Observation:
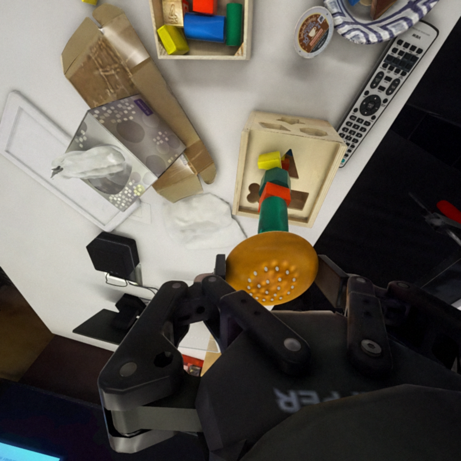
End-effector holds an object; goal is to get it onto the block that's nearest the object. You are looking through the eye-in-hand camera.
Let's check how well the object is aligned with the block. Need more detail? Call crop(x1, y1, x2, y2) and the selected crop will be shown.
crop(200, 170, 350, 320)
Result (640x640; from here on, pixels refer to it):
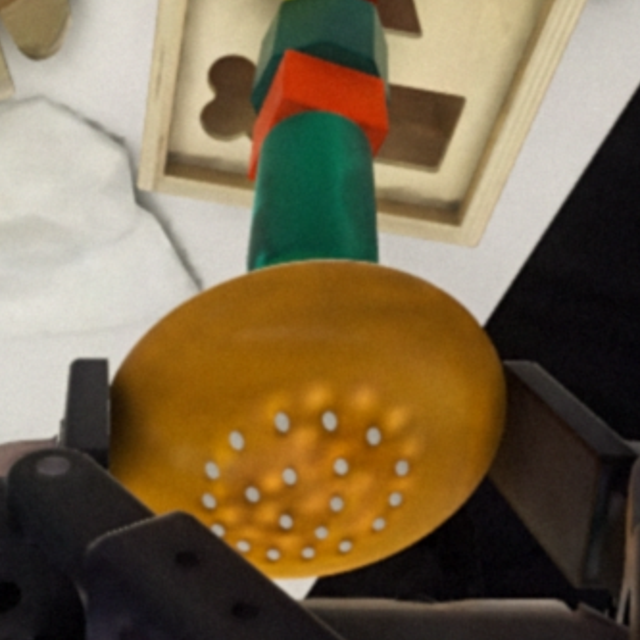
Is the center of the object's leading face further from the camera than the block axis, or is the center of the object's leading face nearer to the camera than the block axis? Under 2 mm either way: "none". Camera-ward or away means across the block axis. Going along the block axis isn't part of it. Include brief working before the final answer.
Leading end at (295, 415), block at (311, 304)
Gap along the axis ≈ 42.4 mm
Pushed straight on, it lands at (301, 266)
Its miss has a component of 37.0 px nearer to the camera
Scale that way ≈ 3.42 px/mm
Offset = 37.0 / 3.42 = 10.8 mm
Final answer: nearer
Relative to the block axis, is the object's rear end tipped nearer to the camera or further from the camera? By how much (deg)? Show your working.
Leading end at (295, 415)
10 mm back along its center line: (308, 457)
If it were straight, that would be at (293, 459)
The difference has a component of 1.9 px nearer to the camera
At about 3.68 px/mm, that's 1.9 / 3.68 = 0.5 mm
Its rear end leans asin(0.5 / 10) = 3° that way, so its leading end points further from the camera
Final answer: 3 degrees nearer
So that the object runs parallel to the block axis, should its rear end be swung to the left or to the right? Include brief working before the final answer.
Leading end at (295, 415)
10 mm back along its center line: (308, 457)
If it were straight, that would be at (293, 459)
The difference has a component of 14.6 px to the right
At about 5.9 px/mm, that's 14.6 / 5.9 = 2.5 mm
Its rear end leans asin(2.5 / 10) = 14° that way, so its leading end points to the left
Final answer: left
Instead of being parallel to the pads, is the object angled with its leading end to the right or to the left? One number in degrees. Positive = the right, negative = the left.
-4
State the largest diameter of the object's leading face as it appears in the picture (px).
396
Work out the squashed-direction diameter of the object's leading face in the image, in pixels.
275
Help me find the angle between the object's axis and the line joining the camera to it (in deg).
47
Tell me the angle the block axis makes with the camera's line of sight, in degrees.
42
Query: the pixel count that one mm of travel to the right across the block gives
4.5
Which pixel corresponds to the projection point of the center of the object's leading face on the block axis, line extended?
(306, 454)
